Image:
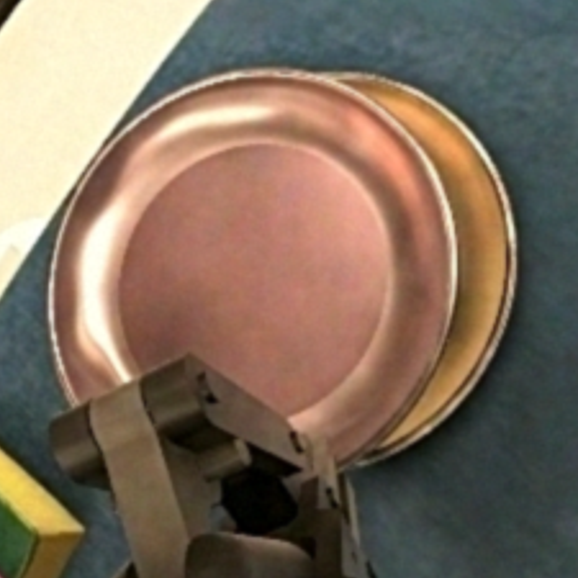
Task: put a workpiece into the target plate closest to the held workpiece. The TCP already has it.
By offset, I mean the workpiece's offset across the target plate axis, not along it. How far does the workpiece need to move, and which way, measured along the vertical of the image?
7 mm toward the top
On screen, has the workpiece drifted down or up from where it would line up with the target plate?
Down
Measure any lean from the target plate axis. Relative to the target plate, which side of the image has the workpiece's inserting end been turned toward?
Left
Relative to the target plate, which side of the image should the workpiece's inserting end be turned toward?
Right
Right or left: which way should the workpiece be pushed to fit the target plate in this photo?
It should be pushed to the right.
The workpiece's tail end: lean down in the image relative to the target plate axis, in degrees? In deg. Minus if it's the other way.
1
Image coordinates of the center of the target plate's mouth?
(300, 259)
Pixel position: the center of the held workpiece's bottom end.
(244, 280)
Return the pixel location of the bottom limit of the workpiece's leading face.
(245, 453)
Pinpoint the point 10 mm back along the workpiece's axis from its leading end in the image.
(232, 273)
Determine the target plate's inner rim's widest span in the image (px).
399 px
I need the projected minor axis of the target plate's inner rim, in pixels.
362 px
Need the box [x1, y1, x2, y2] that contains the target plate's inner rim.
[130, 78, 503, 464]
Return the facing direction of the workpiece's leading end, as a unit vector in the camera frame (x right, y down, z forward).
[0.35, 0.16, 0.92]
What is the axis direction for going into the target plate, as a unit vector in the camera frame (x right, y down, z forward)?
[0.40, 0.18, 0.90]
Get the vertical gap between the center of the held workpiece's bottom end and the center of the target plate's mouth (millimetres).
8 mm
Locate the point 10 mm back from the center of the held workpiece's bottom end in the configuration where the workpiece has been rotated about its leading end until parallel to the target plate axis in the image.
(231, 273)
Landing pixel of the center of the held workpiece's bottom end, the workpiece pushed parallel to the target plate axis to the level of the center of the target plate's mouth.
(255, 285)
